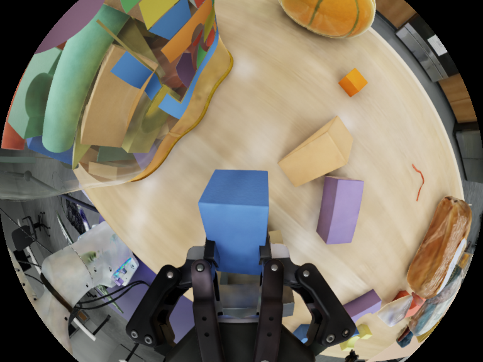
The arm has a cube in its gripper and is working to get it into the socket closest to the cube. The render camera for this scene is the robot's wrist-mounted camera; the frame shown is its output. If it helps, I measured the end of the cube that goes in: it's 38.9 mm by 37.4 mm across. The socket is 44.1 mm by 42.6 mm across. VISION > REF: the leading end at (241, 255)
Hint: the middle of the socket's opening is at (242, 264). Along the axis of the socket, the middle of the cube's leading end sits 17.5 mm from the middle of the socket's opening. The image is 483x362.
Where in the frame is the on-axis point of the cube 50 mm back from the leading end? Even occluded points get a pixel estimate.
(238, 215)
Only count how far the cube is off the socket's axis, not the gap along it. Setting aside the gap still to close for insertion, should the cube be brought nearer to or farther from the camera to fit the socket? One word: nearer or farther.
farther
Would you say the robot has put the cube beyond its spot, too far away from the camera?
No
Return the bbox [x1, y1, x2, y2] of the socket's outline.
[219, 244, 266, 284]
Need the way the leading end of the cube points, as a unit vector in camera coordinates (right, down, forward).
[0.04, 0.85, 0.52]
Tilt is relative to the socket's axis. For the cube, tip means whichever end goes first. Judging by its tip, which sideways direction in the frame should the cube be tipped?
Right
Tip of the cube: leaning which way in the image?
Left
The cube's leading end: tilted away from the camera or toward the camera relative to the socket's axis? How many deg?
Away, 6°
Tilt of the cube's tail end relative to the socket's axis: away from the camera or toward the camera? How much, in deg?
Toward, 6°
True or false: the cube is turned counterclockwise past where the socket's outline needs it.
False
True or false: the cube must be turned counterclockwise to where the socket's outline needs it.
True
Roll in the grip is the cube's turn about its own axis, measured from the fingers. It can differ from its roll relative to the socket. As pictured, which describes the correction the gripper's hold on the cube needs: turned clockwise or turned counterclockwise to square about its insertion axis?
It needs to be turned counterclockwise.
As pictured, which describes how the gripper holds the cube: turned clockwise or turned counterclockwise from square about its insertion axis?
It's held turned clockwise from square.
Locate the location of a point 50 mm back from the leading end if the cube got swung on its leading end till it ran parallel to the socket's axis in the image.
(226, 213)
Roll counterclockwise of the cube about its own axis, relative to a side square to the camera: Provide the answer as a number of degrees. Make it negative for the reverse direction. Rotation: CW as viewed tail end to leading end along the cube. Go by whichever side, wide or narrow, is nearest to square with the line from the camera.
-10
